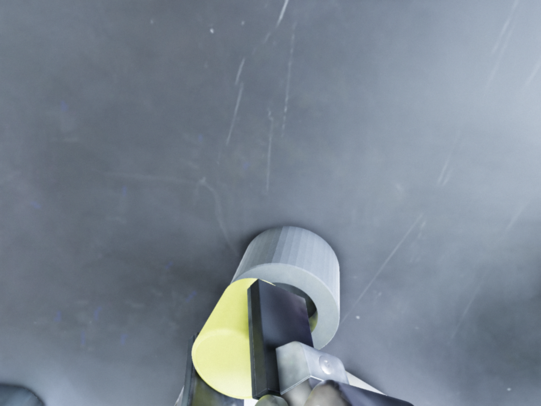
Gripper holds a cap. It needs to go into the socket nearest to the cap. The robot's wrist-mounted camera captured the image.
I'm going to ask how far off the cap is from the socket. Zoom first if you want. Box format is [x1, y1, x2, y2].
[150, 186, 370, 406]
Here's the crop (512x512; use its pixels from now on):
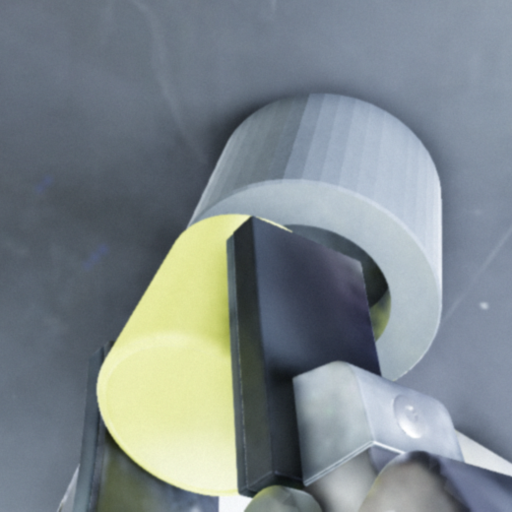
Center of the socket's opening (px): [304, 297]
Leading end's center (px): [249, 288]
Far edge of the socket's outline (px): [286, 359]
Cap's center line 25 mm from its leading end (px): [201, 399]
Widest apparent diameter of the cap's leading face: 177 px
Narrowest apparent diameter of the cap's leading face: 135 px
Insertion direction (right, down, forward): [0.17, -0.38, 0.91]
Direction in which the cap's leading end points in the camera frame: [0.25, -0.37, 0.89]
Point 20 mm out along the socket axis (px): [285, 380]
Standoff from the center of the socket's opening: 7.5 mm
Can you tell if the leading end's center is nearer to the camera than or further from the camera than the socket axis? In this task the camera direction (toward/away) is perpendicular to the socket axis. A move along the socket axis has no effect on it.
Nearer
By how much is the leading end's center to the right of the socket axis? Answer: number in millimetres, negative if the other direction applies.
-9.6
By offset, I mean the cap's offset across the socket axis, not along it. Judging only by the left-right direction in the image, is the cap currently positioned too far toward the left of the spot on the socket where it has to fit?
Yes
